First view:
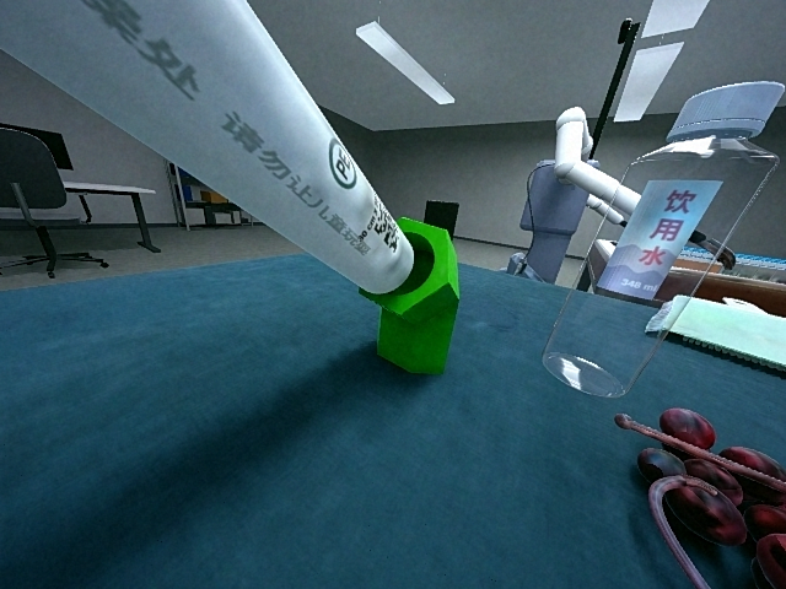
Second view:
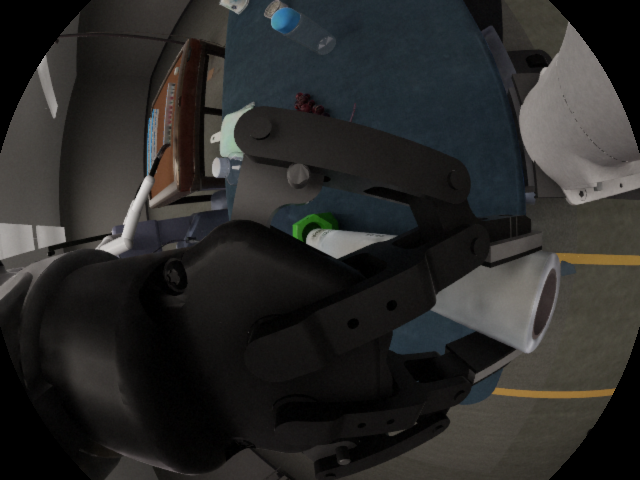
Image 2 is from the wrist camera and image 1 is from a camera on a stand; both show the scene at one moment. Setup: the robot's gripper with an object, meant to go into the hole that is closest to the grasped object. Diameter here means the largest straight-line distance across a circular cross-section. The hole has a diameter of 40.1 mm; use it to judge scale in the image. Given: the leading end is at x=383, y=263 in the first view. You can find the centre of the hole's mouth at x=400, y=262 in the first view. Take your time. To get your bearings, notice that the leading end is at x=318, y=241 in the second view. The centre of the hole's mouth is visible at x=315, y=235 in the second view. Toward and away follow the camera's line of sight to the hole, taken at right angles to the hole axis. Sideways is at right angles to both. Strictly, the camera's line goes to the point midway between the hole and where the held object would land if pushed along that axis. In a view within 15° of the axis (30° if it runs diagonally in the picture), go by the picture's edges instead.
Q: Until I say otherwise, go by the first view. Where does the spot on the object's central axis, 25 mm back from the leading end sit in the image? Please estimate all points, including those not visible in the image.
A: x=362, y=243
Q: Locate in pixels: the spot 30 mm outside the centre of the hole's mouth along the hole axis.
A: x=377, y=236
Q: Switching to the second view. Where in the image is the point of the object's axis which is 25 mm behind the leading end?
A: x=323, y=242
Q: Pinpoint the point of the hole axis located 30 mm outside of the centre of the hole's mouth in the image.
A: x=321, y=235
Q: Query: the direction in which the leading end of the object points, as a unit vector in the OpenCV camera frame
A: [-0.28, -0.07, 0.96]
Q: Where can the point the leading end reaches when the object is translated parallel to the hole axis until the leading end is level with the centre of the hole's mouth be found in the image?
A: x=318, y=241
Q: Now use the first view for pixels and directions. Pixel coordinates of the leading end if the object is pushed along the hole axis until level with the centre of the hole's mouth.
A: x=384, y=264
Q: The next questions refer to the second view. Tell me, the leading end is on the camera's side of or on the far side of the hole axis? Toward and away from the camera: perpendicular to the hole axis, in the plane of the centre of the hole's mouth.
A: far side
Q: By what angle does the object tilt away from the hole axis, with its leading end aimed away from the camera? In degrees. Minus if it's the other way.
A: 0.7
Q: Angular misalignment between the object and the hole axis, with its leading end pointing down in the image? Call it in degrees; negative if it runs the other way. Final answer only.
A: -0.8
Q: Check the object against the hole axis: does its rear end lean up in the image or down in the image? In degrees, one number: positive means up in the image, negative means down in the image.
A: -0.8
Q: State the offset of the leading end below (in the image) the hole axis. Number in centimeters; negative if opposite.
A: 0.84
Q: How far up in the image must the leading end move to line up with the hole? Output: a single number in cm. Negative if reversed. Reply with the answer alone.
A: 0.84
